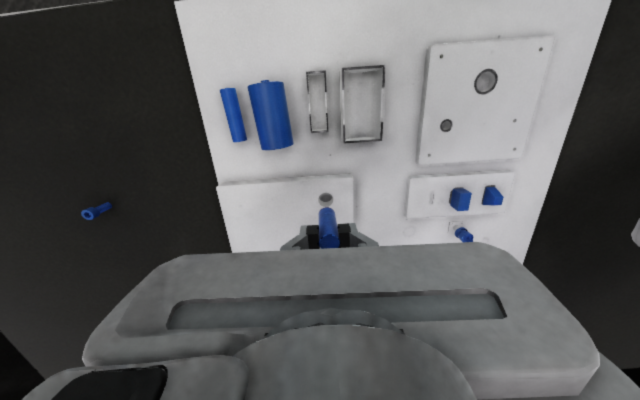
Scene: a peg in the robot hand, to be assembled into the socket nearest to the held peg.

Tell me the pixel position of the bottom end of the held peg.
(326, 214)

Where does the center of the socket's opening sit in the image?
(325, 199)

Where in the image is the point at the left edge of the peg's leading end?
(318, 215)

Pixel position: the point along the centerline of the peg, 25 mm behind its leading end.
(327, 227)

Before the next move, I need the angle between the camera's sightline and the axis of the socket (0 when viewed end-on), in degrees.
23

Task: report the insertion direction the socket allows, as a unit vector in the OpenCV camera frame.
[-0.01, -0.38, 0.92]

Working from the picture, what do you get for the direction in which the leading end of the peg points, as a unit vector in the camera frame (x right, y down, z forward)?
[-0.01, -0.37, 0.93]

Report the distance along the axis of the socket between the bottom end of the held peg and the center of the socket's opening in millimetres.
Unclear from this far: roughly 30 to 57 mm. A closer look would settle it.

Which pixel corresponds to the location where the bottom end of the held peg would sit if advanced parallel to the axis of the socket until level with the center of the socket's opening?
(325, 198)

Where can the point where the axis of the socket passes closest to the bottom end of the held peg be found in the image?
(327, 216)

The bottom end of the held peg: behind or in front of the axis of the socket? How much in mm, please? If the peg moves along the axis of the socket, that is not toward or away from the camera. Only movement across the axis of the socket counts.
2 mm in front

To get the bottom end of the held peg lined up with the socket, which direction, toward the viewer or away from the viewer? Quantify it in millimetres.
2 mm away
